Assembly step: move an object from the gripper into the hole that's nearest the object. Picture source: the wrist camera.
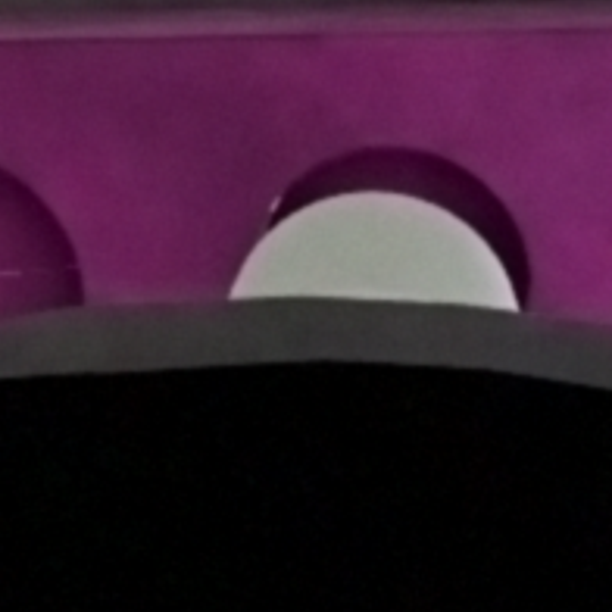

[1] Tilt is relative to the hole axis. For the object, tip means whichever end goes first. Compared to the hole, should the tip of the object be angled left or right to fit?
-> Right.

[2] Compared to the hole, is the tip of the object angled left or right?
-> Left.

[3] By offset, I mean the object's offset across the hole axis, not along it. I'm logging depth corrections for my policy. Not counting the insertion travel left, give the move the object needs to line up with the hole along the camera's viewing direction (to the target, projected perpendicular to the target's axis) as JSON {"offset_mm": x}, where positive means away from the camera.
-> {"offset_mm": -1.9}
